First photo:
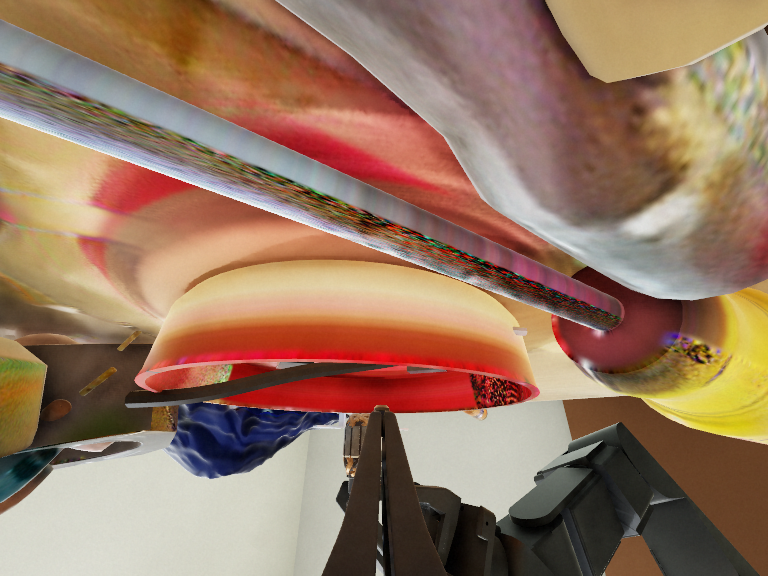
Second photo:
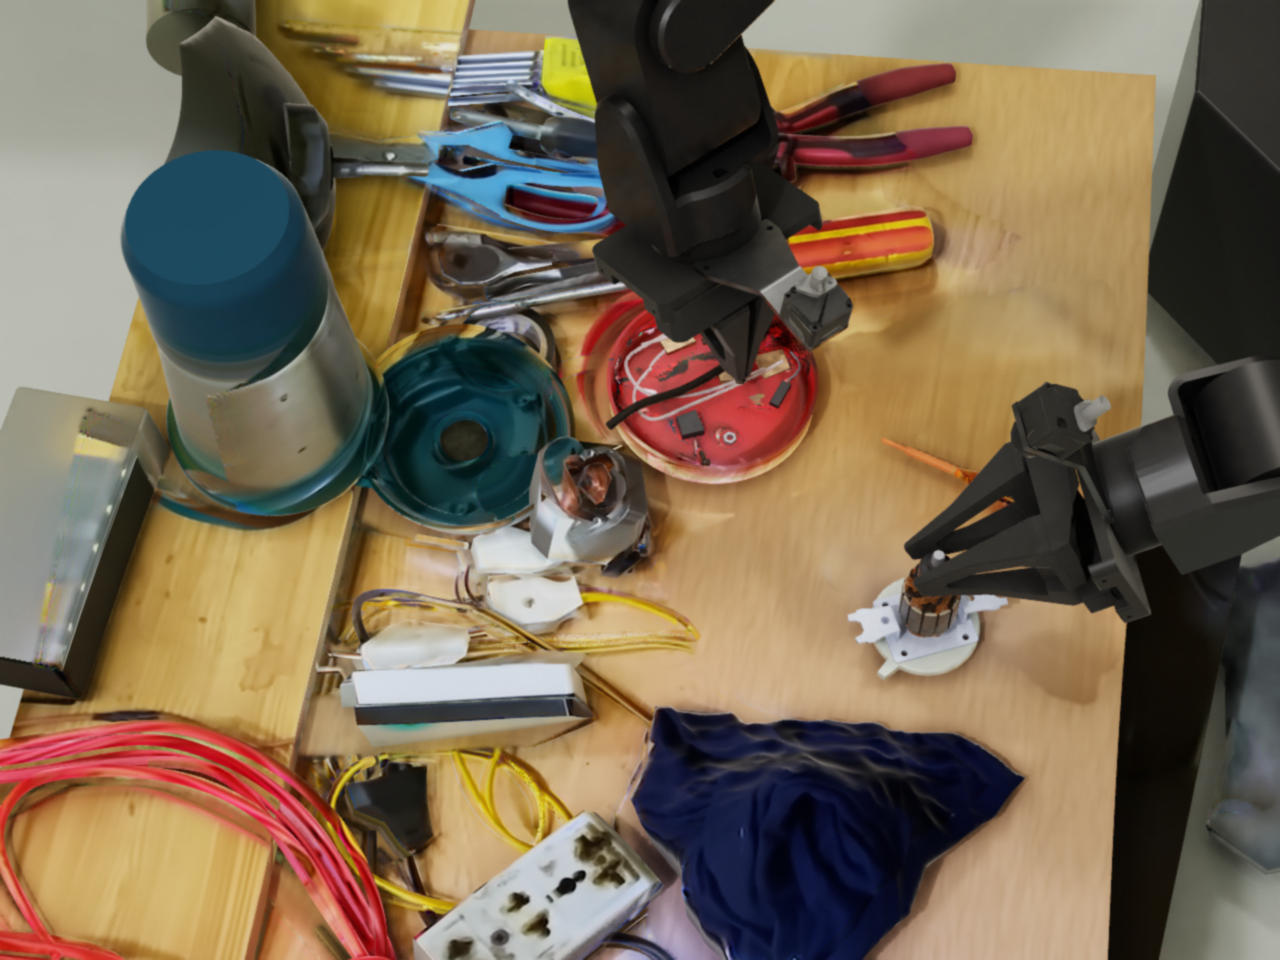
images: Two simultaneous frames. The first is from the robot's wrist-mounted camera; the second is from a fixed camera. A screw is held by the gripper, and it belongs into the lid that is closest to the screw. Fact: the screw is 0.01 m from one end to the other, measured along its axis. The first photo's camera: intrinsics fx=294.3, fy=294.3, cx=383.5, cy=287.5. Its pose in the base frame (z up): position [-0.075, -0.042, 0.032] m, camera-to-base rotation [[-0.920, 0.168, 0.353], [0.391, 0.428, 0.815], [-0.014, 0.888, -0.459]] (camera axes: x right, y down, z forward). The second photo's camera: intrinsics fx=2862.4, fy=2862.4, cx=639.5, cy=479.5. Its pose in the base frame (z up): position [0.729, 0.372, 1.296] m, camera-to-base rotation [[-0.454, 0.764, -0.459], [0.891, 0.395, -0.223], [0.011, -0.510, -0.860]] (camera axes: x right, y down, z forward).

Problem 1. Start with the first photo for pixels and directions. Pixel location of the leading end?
[381, 405]
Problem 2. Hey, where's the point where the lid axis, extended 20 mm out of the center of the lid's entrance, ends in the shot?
[345, 471]
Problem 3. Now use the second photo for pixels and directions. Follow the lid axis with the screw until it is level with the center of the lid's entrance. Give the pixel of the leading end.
[740, 381]
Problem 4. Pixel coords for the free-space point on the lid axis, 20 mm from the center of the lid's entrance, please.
[713, 358]
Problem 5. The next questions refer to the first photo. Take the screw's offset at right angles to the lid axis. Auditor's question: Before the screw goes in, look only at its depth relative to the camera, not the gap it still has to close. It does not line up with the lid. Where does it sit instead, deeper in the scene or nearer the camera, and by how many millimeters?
Deeper in the scene, 9.8 mm
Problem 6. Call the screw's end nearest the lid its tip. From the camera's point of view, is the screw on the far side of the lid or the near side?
The far side
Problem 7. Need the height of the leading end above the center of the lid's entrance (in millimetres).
0.6
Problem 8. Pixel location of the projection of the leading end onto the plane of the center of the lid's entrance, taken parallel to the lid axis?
[381, 403]
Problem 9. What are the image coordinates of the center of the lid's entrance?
[349, 399]
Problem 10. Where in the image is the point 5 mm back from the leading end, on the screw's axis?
[381, 420]
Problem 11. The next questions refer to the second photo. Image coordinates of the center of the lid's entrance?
[712, 379]
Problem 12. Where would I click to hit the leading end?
[740, 381]
